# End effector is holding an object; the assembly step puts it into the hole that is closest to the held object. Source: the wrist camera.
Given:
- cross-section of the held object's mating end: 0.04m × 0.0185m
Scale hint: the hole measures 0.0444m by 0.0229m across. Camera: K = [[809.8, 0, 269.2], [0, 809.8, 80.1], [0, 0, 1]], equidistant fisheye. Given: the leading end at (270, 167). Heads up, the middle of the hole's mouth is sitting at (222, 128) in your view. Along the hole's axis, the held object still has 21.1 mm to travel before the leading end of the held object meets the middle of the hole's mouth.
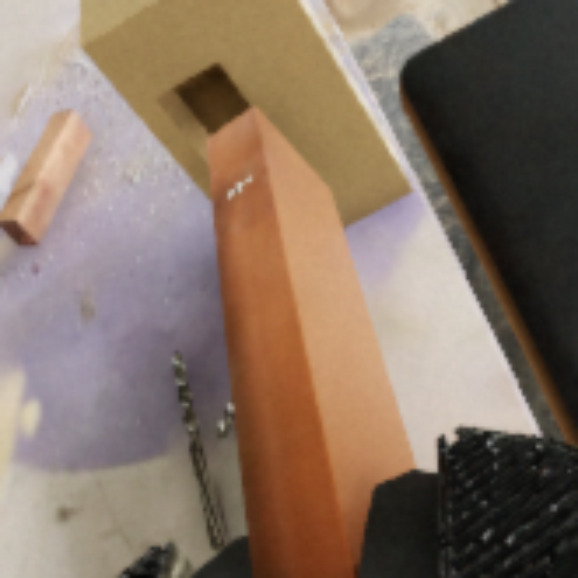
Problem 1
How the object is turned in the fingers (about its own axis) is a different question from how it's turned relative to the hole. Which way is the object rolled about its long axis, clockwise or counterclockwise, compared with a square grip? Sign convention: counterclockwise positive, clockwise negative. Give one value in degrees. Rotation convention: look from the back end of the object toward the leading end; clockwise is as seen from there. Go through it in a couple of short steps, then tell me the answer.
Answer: Across its leading end, its midline runs from (245, 183) to (295, 150)
Square in the fingers, that would run from (243, 181) to (297, 153)
So it's rolled about 8° counterclockwise
So: 8
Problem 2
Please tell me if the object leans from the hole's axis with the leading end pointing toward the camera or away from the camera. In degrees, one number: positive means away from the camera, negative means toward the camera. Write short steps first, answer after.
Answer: If it were straight, the object would be seen about 41° from end-on
It's seen about 34° from end-on
Its back end leans 41 - 34 = 7° toward the camera, so its leading end points away from the camera
So: 7
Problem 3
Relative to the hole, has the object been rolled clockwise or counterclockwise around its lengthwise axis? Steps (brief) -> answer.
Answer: Across its leading end, its midline runs from (245, 183) to (295, 150)
Matched to the hole, that would run from (243, 181) to (297, 152)
So it's rolled about 7° counterclockwise
So: counterclockwise
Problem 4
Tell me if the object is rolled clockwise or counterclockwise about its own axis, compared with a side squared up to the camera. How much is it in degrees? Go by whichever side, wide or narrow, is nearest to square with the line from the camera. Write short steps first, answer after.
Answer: Across its leading end, its midline runs from (245, 183) to (295, 150)
Square to the camera, that would run from (240, 173) to (300, 160)
So it's rolled about 26° counterclockwise
So: counterclockwise, 26°
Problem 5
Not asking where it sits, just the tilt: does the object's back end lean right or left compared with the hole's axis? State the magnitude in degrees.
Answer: left, 3°
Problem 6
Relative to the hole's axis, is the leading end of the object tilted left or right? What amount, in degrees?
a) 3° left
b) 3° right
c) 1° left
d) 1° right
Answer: b
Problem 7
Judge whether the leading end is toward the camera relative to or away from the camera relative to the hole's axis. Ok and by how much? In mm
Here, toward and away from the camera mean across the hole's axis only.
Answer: away, 2.6 mm
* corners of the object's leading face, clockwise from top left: (204, 140), (255, 104), (332, 191), (284, 223)
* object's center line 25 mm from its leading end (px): (280, 216)
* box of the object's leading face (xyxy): [204, 104, 332, 223]
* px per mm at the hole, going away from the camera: 2.5
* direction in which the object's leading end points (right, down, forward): [-0.11, -0.45, 0.89]
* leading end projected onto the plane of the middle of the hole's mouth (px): (258, 125)
